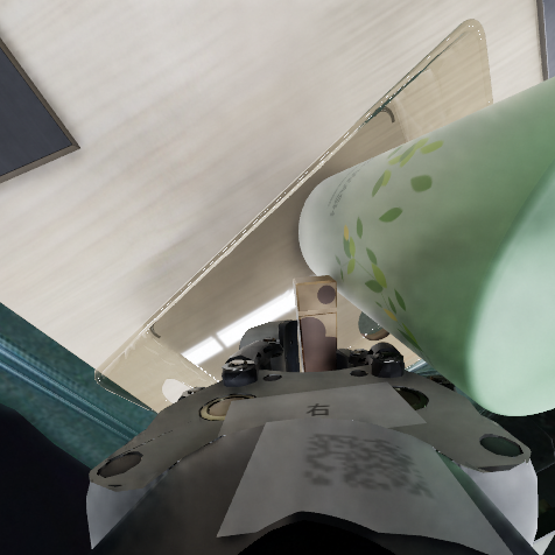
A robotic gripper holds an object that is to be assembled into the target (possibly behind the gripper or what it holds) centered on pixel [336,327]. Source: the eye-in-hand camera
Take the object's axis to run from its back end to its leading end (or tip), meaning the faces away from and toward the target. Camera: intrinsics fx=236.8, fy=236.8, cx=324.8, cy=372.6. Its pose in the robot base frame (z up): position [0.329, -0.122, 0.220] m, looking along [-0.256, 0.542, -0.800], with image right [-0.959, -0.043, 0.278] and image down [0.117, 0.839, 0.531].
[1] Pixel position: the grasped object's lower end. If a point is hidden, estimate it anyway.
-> (316, 350)

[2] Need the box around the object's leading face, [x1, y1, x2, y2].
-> [292, 274, 333, 407]

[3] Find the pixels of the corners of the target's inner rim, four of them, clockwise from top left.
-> (92, 379), (478, 16), (512, 289), (271, 469)

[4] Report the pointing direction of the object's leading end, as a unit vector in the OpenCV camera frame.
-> [-0.22, -0.53, 0.82]

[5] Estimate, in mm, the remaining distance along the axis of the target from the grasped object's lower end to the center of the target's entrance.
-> 4.7 mm

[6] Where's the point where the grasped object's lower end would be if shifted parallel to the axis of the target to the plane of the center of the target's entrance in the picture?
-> (314, 347)

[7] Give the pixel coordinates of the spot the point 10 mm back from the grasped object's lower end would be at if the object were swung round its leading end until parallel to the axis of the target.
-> (319, 357)

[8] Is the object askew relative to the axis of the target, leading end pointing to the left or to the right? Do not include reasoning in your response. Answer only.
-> Right

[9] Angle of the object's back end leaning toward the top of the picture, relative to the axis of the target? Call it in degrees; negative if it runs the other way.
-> 1.0

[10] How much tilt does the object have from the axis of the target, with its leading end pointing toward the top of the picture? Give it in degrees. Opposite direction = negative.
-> -1.0

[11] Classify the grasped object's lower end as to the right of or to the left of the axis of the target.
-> Left

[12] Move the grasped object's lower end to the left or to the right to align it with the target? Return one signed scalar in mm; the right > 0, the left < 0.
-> 15.8

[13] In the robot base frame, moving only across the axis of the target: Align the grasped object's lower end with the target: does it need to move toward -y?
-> Yes

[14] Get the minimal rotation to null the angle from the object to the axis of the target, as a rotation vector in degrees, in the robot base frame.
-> [-1, -4, 0]

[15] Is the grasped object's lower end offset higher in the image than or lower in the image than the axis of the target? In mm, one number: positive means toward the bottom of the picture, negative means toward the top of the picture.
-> 13.3

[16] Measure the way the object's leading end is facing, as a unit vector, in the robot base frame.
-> [-0.06, 0.01, -1.00]

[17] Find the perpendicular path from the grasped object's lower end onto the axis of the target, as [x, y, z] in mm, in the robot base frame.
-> [-15.2, -14.0, 0.0]

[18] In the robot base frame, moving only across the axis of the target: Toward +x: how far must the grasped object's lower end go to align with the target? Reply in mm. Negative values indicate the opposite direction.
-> -15.2
